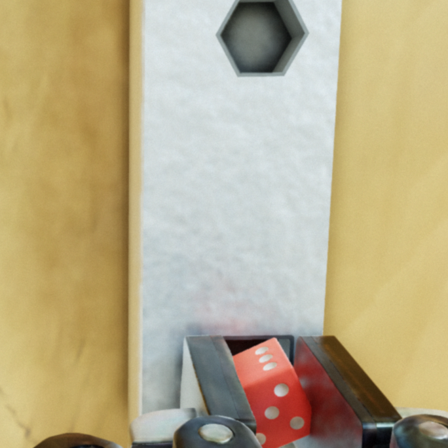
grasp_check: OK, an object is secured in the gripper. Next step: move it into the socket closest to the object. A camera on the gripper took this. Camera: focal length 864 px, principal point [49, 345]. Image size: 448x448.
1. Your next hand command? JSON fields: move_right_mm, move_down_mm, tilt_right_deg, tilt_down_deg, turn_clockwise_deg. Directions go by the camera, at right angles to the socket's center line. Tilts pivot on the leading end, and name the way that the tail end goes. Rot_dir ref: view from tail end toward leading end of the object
{"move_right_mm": -0.3, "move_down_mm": 0.0, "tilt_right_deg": 2, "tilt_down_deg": -9, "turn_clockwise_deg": 27}
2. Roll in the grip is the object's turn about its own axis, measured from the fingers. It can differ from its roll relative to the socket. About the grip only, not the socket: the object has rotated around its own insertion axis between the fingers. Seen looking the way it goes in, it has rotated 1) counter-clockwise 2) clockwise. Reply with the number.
1
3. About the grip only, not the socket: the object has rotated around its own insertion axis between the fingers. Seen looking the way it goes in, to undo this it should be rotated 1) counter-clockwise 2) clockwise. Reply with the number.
2
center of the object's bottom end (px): [254, 381]
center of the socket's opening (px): [249, 377]
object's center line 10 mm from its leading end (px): [265, 404]
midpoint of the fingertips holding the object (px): [255, 385]
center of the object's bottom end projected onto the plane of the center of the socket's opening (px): [251, 377]
